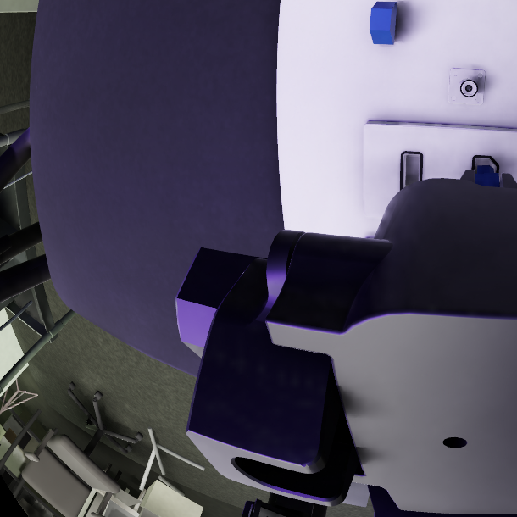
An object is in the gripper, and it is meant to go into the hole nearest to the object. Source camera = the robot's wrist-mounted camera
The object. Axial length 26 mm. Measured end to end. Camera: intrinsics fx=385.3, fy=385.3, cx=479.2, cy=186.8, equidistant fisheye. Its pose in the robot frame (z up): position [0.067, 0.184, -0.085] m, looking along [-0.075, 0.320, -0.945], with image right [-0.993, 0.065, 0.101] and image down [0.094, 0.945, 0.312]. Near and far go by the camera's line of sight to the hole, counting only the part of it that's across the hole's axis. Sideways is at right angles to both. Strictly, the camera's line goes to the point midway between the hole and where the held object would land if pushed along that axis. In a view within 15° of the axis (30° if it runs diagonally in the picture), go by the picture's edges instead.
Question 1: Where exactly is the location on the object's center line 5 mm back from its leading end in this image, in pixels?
[486, 185]
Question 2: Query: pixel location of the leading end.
[486, 179]
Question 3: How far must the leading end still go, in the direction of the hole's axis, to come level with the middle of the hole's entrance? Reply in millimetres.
4.7 mm
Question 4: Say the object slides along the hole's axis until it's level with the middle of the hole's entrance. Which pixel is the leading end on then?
[484, 176]
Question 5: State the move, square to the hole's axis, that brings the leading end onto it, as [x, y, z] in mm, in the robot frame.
[0.1, 0.3, 0.0]
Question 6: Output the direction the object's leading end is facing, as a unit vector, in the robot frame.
[-0.11, -0.30, -0.95]
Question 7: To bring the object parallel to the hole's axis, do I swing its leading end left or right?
Left
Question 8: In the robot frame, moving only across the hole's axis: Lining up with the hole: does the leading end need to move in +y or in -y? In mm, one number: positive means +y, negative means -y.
0.3
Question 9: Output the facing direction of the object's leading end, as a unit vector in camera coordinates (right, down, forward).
[0.00, -0.59, 0.81]
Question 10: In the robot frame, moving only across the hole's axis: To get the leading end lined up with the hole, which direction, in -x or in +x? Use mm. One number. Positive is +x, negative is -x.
0.1
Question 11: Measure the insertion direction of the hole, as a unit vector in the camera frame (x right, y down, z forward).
[-0.10, -0.31, 0.94]
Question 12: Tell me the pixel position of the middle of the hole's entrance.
[484, 177]
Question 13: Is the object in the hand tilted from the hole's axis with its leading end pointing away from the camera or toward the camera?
Toward
